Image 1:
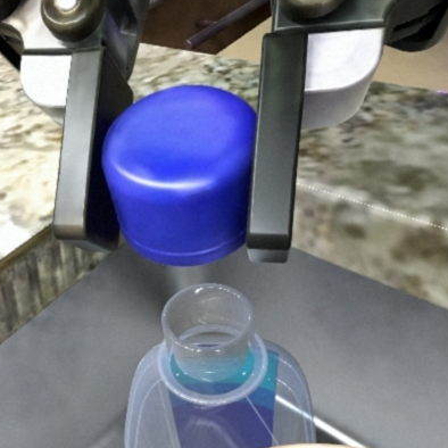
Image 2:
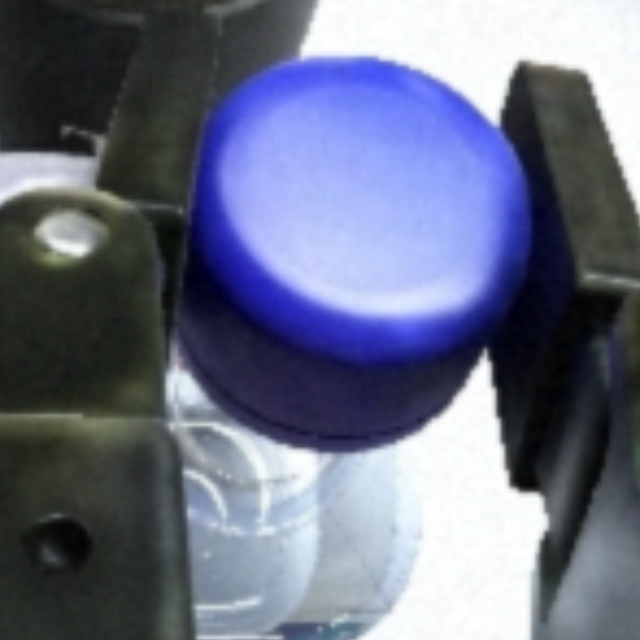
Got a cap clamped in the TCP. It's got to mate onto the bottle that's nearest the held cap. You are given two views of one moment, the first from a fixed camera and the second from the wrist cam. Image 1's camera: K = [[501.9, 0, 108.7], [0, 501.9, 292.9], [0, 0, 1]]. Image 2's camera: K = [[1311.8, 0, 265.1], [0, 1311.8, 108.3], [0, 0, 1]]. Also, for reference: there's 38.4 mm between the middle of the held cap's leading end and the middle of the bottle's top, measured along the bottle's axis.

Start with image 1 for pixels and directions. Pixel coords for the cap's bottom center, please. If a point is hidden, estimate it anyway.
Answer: [189, 209]
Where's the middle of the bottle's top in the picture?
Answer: [206, 315]
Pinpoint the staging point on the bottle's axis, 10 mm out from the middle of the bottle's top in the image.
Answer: [204, 290]
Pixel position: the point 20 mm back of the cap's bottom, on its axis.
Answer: [178, 138]
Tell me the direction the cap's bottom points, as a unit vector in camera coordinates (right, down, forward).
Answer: [0.23, 0.52, 0.82]
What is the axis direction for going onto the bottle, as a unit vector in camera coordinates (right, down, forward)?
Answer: [0.20, 0.69, 0.70]
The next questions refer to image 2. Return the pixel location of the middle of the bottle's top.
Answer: [266, 388]
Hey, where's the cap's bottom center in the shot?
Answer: [325, 298]
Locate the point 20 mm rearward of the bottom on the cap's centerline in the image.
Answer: [361, 196]
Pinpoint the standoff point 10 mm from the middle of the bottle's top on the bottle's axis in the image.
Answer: [276, 374]
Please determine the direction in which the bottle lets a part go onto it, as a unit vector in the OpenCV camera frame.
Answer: [-0.11, 0.36, 0.92]
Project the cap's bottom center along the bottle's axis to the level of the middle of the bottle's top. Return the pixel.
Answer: [277, 369]
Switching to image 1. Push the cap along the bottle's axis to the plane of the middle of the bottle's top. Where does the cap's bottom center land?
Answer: [201, 322]
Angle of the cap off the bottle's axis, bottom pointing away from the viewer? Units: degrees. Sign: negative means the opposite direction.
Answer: 12
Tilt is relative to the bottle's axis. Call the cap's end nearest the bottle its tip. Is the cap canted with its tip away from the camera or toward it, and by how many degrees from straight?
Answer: Tip away from the camera, 12°
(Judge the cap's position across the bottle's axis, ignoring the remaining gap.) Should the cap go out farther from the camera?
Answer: Yes
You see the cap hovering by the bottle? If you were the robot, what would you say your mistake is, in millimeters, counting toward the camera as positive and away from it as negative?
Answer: +2.2 mm
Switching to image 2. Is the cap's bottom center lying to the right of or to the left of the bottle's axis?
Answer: right
